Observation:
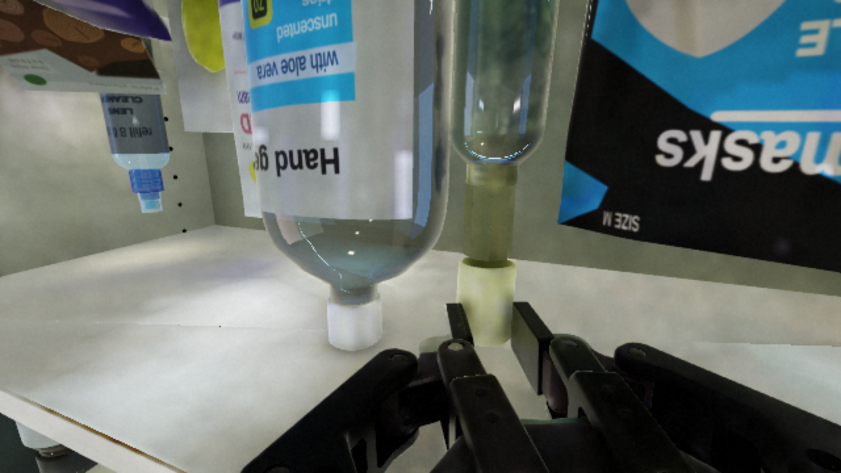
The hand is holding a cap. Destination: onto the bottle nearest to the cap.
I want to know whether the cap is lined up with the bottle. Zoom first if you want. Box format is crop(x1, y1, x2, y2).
crop(390, 230, 530, 370)
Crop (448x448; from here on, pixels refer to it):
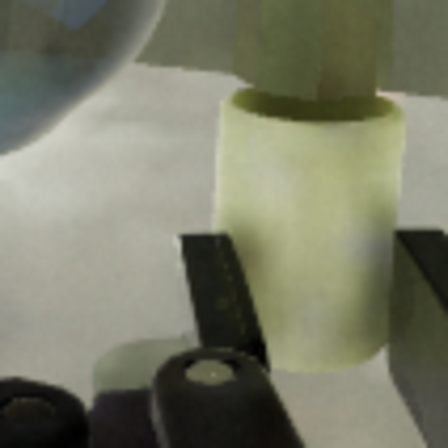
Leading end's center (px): [312, 101]
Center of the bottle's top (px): [311, 77]
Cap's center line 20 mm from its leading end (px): [306, 240]
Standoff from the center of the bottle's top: 3.5 mm

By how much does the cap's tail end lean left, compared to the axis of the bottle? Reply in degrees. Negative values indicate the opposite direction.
0

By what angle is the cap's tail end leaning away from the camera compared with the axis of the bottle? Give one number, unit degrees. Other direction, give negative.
-4

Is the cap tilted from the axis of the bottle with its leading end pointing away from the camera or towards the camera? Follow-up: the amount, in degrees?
4° away
